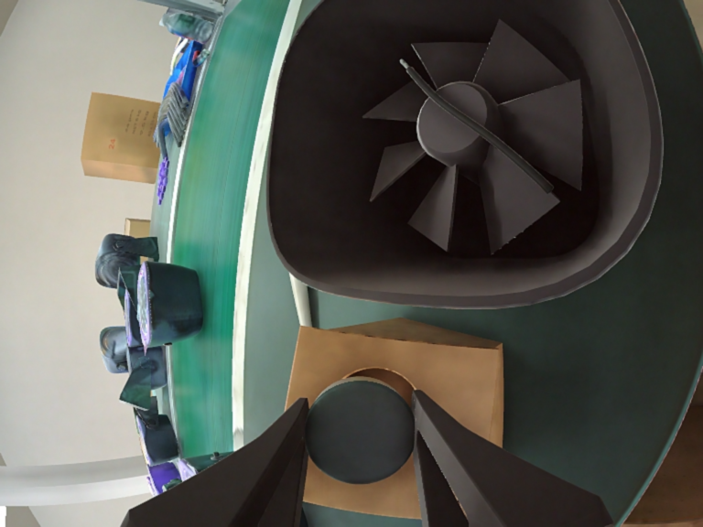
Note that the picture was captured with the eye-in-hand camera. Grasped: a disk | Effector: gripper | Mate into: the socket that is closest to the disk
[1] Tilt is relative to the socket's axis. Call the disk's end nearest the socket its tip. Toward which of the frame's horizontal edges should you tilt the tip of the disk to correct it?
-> Toward the bottom edge
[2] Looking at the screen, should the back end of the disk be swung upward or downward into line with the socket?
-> upward
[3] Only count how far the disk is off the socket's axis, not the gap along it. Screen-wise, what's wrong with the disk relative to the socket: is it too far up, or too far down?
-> It's too far down on the screen.
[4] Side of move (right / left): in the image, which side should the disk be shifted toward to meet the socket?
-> Right
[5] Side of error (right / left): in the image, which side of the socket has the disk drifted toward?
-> Left
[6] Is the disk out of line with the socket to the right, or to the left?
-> left
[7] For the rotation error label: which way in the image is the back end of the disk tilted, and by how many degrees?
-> Right, 5°
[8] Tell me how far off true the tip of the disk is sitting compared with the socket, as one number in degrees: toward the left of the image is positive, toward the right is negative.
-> 5°
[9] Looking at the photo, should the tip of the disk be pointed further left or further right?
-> It should be pointed further right.
